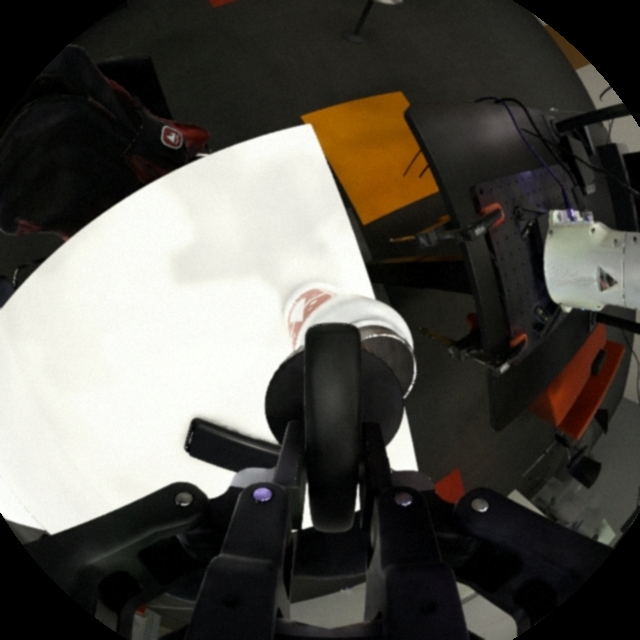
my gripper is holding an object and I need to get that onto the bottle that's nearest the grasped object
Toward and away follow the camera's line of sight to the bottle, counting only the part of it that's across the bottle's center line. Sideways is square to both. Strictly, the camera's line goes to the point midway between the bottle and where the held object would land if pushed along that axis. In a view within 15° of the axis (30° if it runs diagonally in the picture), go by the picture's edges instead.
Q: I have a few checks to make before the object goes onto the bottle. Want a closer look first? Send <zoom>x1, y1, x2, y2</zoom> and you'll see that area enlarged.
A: <zoom>70, 270, 400, 600</zoom>
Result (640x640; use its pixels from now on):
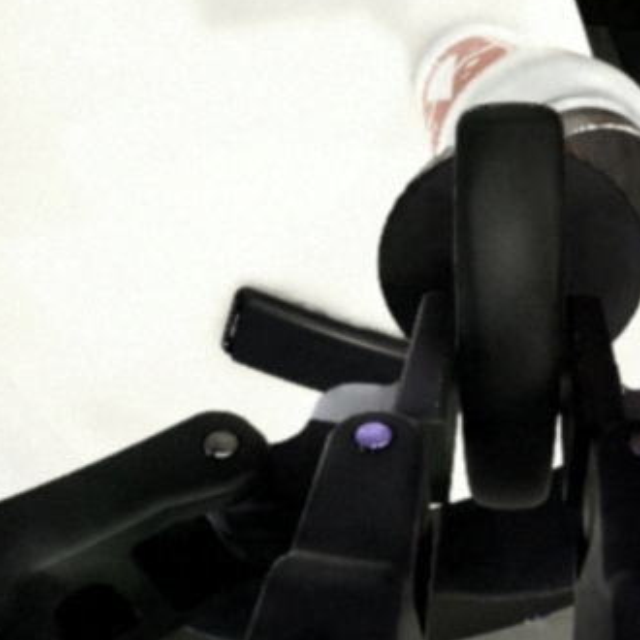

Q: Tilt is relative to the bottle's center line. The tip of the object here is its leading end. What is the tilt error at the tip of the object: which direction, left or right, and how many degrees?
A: Right, 8.7°

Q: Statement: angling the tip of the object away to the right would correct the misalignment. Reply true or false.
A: false

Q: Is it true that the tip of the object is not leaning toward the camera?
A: Yes

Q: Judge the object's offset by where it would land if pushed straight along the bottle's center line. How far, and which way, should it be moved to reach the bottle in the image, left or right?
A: 26.2 mm right
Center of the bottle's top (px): [596, 210]
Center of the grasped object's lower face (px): [513, 242]
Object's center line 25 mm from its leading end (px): [512, 283]
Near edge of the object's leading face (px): [446, 146]
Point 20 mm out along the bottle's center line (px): [622, 237]
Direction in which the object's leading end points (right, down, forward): [0.06, -0.12, 0.99]
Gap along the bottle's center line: 10.1 mm
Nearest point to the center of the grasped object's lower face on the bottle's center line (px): [608, 223]
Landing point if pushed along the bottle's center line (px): [505, 227]
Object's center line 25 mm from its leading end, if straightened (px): [536, 289]
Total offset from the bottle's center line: 29.8 mm
